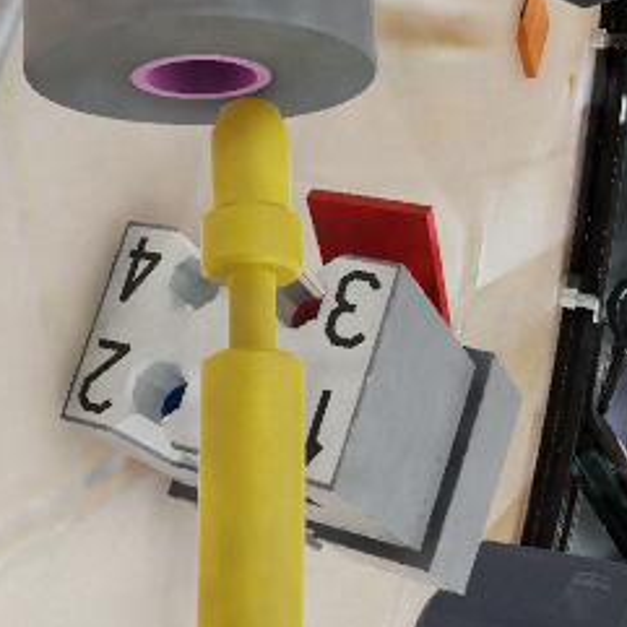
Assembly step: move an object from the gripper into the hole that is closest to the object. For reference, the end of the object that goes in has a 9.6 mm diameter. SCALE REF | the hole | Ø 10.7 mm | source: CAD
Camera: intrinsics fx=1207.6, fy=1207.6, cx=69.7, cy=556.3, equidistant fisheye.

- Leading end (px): (249, 108)
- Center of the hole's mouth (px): (201, 77)
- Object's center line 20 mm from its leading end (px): (252, 302)
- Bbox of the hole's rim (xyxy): [144, 59, 257, 94]
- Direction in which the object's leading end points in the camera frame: [0.03, -1.00, 0.08]
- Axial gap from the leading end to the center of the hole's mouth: 0.0021 m
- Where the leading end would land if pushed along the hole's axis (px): (248, 87)

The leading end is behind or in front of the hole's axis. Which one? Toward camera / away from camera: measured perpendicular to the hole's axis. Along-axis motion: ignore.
Behind

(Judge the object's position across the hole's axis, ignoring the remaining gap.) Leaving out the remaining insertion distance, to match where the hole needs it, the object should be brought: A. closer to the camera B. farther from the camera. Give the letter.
A

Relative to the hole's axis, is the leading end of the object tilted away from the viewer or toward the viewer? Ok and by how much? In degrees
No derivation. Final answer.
9° away

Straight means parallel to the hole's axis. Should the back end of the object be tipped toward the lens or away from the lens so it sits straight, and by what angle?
Away from the lens, 9°
